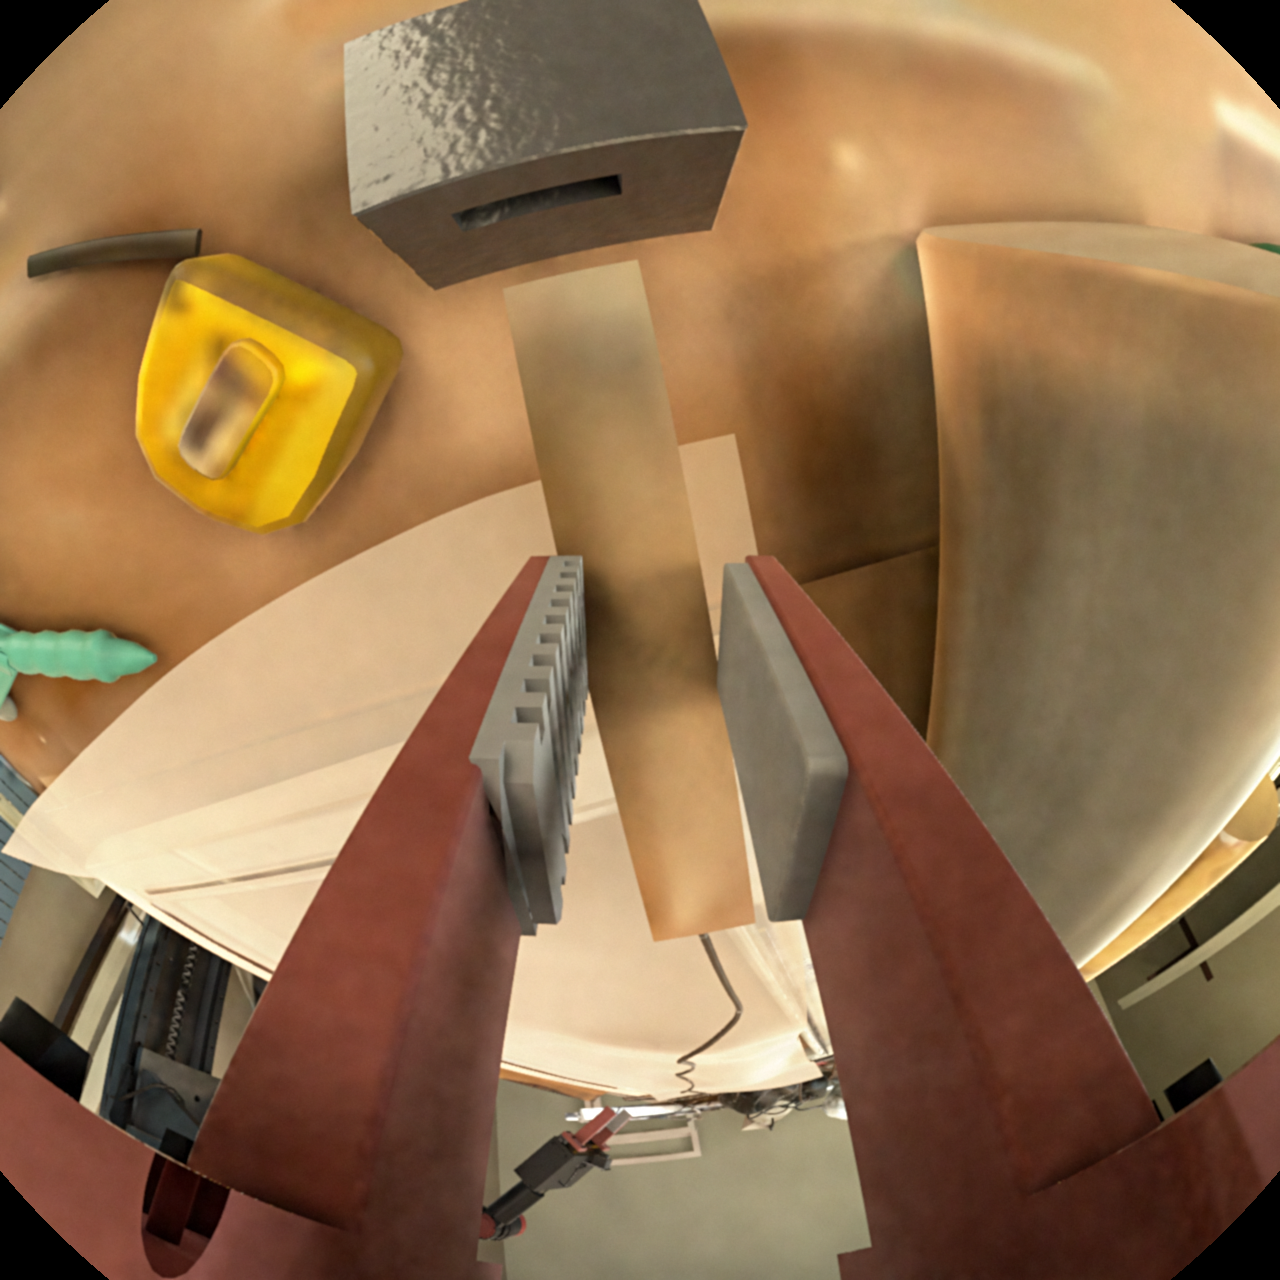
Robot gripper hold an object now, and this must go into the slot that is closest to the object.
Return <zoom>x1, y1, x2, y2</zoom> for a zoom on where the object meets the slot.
<zoom>260, 30, 1040, 810</zoom>
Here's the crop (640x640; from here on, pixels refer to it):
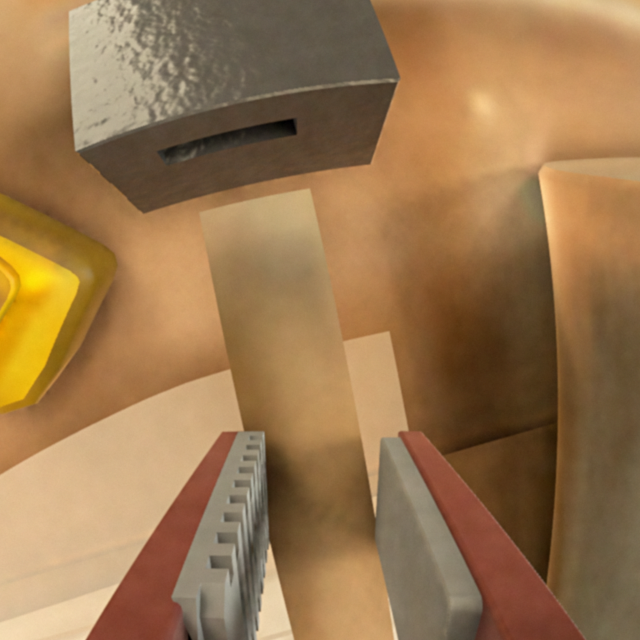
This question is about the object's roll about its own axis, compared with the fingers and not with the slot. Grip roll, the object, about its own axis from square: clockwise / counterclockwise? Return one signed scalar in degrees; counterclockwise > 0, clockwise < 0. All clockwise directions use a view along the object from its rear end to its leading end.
-1
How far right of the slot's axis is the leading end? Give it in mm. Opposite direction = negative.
2.1
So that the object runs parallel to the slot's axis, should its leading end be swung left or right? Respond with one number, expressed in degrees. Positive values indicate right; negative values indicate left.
0
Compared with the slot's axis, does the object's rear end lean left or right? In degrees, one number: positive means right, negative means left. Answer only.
0
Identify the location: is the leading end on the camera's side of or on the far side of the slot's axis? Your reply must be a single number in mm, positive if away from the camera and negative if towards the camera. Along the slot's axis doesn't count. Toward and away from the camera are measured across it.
-0.3
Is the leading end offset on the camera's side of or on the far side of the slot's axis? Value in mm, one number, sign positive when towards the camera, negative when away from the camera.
0.3
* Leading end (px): (254, 200)
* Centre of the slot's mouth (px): (228, 140)
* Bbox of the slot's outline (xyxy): [156, 117, 297, 165]
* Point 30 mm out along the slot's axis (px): (261, 300)
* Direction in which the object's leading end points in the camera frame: [-0.20, -0.95, -0.25]
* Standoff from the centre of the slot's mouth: 12.8 mm
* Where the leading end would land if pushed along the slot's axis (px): (240, 136)
